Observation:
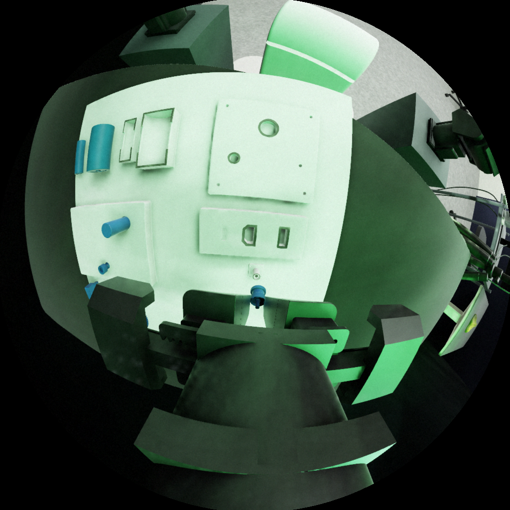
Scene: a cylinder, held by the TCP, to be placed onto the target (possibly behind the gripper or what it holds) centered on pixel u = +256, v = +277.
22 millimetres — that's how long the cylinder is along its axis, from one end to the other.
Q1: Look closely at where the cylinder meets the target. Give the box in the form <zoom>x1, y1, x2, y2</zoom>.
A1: <zoom>210, 260, 310, 360</zoom>
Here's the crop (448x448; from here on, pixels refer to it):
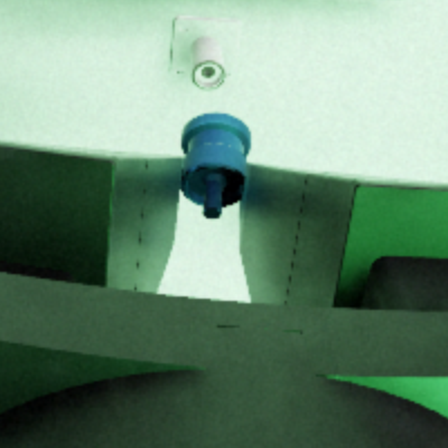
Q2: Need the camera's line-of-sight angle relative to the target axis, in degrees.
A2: 27
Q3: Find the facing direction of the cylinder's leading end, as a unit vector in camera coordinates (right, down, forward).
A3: [0.05, -0.54, 0.84]
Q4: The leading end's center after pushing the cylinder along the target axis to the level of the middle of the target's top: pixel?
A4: x=207, y=69
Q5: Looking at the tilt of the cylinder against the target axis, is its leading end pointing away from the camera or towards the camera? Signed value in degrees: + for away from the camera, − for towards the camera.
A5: -12
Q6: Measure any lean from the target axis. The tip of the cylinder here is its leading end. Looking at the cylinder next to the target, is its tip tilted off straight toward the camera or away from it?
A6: Its tip is tilted off toward the camera.
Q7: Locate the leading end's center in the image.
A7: x=216, y=135
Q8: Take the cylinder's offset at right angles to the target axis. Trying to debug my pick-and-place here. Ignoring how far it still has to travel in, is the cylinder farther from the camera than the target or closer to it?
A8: Closer
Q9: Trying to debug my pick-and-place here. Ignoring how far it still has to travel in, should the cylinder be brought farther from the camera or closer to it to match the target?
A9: Farther
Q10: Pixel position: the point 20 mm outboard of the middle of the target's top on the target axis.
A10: x=214, y=116
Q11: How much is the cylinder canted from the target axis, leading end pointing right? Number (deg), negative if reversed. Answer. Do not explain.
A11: +7
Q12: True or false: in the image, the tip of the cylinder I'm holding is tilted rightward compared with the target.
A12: True
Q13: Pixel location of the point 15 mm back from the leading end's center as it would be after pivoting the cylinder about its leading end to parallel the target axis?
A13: x=221, y=174
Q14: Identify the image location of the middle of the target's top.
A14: x=208, y=76
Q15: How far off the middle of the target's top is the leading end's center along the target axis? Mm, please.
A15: 31.5 mm
